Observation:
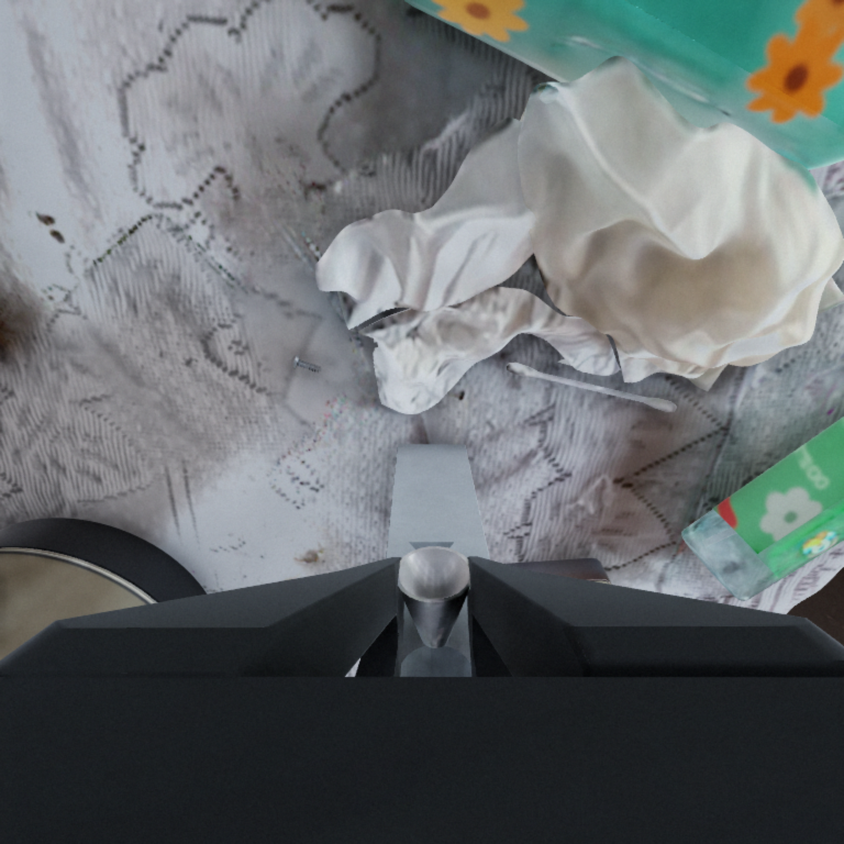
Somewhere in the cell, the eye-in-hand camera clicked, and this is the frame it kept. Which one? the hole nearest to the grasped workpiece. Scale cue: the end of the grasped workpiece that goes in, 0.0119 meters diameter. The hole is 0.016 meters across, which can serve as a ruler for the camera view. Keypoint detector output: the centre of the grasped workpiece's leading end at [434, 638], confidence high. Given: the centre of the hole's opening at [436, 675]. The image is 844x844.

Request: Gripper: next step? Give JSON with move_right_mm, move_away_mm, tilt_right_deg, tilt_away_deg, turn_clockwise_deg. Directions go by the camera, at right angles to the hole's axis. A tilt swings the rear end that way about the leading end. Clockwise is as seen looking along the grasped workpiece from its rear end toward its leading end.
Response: {"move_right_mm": 0.6, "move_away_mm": -5.4, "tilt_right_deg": 1, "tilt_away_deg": 4, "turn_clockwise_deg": 0}
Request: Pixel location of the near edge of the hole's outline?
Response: [435, 710]
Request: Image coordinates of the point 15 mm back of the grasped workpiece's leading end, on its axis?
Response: [435, 585]
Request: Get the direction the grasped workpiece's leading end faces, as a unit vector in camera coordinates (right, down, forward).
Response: [0.01, 0.91, 0.43]
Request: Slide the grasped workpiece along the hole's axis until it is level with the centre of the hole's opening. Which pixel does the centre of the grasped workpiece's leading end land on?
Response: [434, 654]
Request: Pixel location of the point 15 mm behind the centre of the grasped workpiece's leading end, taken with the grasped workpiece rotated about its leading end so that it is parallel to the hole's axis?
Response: [436, 582]
